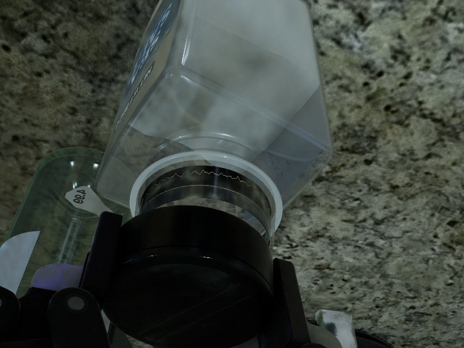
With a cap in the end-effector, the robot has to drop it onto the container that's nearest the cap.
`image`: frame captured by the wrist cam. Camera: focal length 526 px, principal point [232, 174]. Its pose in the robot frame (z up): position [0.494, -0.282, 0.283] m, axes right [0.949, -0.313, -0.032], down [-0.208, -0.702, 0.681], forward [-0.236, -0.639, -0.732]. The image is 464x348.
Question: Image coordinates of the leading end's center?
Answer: [191, 260]
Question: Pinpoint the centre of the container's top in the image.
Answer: [202, 244]
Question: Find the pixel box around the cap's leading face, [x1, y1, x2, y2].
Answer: [110, 203, 272, 305]
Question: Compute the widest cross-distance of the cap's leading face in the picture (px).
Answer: 163 px
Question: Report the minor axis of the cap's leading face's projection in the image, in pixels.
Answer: 100 px
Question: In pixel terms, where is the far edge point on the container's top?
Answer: [198, 286]
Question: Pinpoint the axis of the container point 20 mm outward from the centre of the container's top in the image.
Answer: [198, 294]
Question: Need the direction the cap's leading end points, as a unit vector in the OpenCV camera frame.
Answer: [0.04, -0.68, 0.73]
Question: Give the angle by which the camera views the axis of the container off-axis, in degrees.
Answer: 50.8 degrees
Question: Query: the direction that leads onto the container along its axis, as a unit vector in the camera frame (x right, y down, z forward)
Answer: [0.03, -0.68, 0.73]
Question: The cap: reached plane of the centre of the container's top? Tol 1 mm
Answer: no
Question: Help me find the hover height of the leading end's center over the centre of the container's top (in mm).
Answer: 5 mm
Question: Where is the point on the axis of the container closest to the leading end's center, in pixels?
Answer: [201, 256]
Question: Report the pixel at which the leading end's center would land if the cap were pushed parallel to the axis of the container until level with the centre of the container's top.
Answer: [193, 247]
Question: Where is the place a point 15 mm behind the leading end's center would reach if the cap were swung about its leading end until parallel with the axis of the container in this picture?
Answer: [187, 297]
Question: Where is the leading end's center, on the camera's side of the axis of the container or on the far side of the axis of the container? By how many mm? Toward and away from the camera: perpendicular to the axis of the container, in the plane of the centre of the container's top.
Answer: far side, 2 mm
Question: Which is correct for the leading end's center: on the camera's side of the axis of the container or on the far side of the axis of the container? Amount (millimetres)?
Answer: far side, 2 mm
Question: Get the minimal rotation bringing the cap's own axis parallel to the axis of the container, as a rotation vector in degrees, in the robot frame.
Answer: [0, 0, 0]
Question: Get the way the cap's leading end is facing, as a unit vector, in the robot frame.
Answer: [0.00, 0.00, -1.00]
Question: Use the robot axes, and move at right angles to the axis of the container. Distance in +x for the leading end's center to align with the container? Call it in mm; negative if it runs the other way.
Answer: 4
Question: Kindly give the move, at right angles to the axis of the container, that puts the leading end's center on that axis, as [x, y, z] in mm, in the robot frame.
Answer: [3.8, 0.6, 0.0]
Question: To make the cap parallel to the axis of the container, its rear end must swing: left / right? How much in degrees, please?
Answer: right, 0.3 degrees
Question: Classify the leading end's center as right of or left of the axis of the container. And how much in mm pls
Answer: left, 3 mm
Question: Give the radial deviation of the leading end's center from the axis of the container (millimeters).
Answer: 4 mm
